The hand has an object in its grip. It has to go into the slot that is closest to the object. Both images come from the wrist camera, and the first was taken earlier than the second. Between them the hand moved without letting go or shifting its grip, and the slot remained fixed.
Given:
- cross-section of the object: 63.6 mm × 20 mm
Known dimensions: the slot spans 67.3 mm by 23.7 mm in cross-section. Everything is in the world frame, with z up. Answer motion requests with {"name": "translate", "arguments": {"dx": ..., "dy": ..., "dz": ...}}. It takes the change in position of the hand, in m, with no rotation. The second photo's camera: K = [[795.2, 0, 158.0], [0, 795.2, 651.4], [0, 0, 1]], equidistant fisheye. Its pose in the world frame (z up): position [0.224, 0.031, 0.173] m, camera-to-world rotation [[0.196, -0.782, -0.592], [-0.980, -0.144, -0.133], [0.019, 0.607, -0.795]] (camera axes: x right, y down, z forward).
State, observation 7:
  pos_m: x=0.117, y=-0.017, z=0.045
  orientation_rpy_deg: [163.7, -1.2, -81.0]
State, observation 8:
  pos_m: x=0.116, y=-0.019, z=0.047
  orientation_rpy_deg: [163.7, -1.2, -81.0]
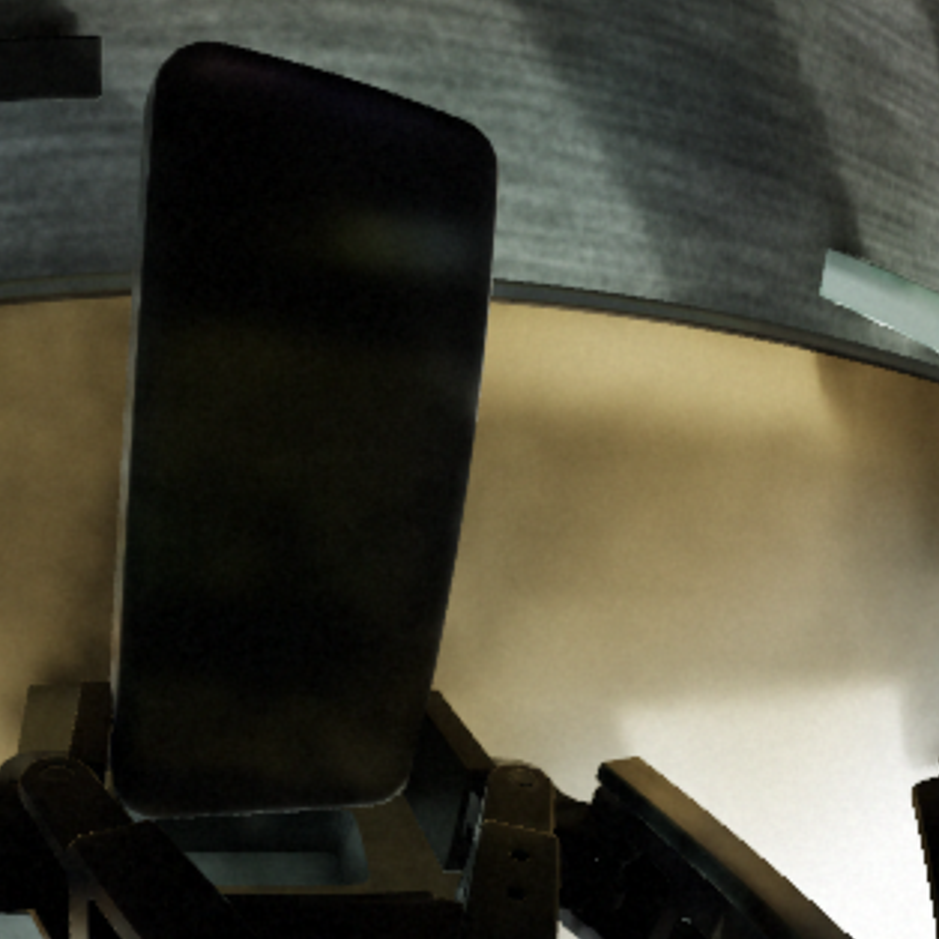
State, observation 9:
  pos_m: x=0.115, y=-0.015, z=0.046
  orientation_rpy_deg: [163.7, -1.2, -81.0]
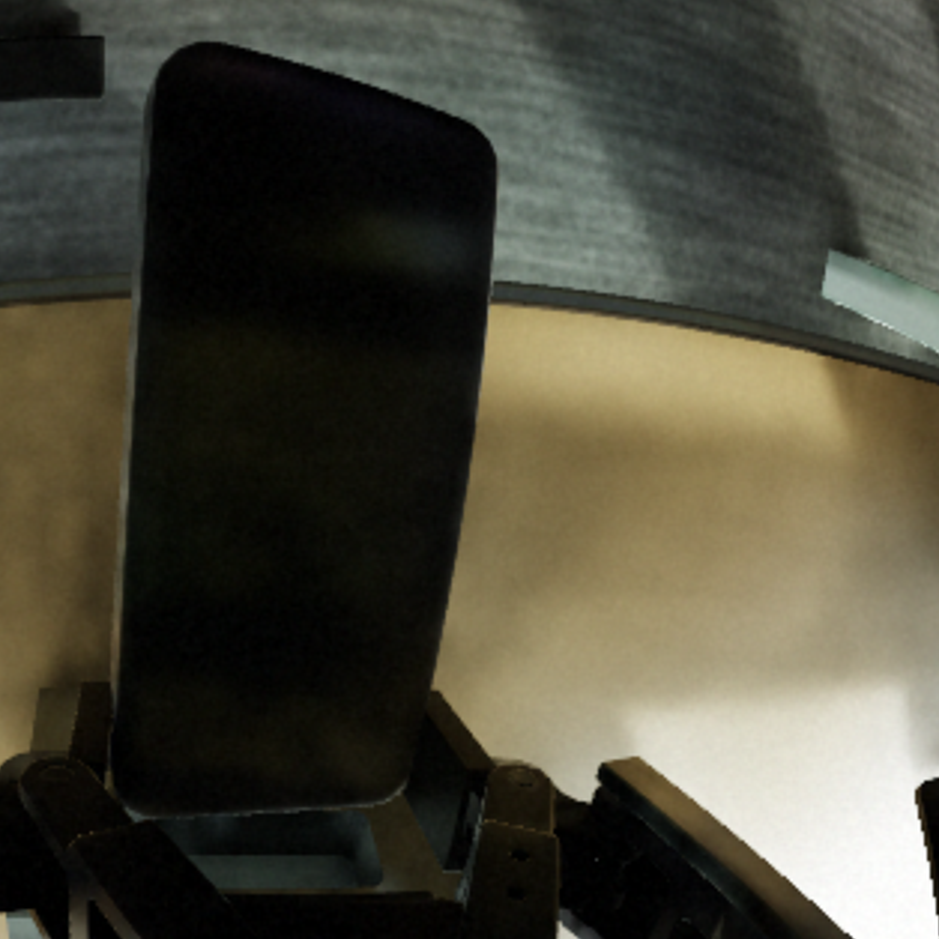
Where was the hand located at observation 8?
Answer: x=0.116, y=-0.019, z=0.047
